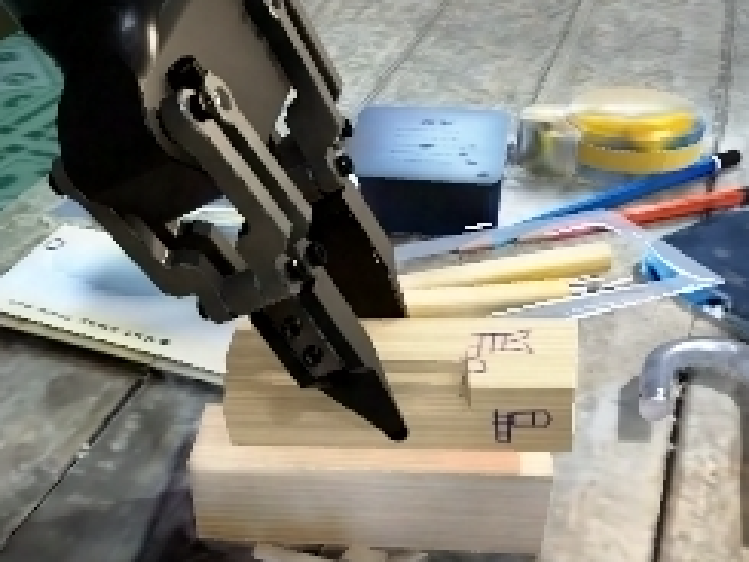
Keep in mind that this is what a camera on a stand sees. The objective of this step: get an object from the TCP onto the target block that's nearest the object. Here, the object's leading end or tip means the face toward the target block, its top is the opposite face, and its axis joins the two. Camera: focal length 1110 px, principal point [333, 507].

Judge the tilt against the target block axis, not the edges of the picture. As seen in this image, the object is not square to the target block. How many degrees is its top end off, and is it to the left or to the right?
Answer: 8 degrees, to the left

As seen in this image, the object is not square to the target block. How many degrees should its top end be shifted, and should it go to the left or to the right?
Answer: 8 degrees, to the right

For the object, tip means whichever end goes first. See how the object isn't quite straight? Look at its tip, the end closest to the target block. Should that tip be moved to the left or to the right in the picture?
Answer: Left

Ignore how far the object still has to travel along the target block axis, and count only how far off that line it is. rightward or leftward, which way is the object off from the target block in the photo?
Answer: rightward

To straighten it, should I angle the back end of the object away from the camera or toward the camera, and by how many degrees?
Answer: Away from the camera, 7 degrees

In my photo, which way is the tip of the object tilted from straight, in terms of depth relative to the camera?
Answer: Away from the camera

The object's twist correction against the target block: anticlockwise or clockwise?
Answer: The twist correction is anticlockwise.
